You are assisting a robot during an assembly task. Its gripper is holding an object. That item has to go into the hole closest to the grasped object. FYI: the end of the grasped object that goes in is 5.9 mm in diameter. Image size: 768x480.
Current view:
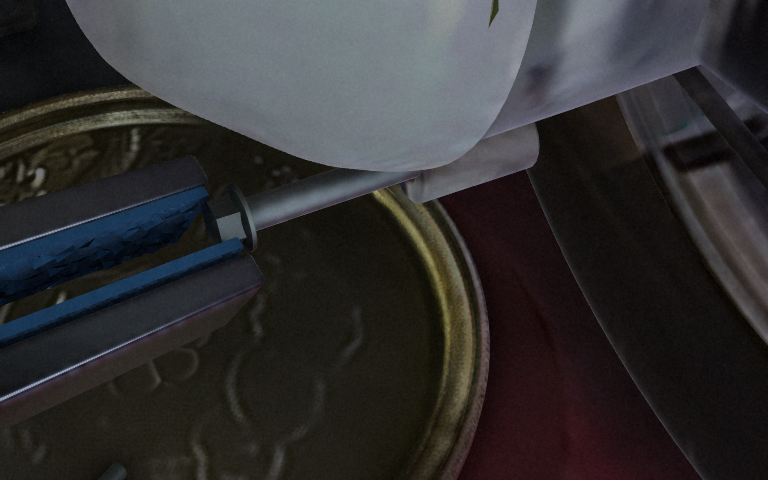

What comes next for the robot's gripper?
Move the object 0.7 mm down in the image and 10.6 mm away from the camera. Then guide it straight in.
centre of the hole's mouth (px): (405, 167)
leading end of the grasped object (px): (415, 160)
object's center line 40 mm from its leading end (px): (210, 227)
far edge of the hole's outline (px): (399, 169)
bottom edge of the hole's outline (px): (410, 183)
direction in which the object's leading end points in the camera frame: [0.88, -0.31, 0.36]
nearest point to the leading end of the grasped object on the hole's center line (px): (397, 170)
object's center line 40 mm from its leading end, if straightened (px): (208, 227)
